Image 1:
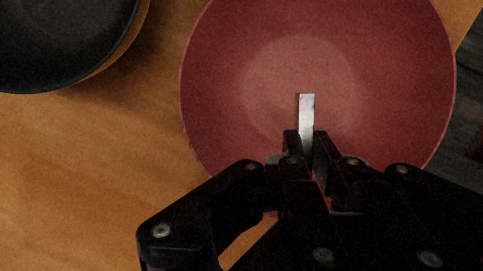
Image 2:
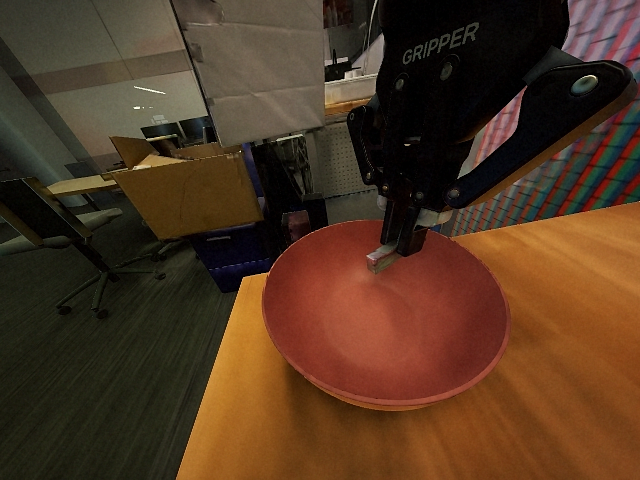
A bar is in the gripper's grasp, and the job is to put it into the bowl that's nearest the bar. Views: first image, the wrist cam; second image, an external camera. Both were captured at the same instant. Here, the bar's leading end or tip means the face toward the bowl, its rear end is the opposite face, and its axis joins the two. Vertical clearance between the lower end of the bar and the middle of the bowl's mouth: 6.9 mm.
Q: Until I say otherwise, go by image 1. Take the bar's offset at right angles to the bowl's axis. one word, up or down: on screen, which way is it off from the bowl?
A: down
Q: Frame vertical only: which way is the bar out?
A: Toward the bottom
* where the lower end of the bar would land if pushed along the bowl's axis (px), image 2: (397, 260)
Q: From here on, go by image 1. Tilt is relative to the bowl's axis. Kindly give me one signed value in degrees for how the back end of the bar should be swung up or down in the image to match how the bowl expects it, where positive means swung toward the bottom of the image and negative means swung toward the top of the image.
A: +3°
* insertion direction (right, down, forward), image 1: [0.04, -0.20, 0.98]
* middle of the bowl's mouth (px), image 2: (366, 269)
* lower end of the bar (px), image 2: (397, 254)
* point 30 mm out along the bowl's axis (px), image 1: (326, 101)
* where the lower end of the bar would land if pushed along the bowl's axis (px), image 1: (299, 137)
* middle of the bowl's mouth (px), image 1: (314, 97)
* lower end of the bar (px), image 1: (300, 140)
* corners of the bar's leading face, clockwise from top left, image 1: (294, 93), (310, 93), (306, 185), (292, 185)
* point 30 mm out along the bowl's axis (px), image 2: (366, 238)
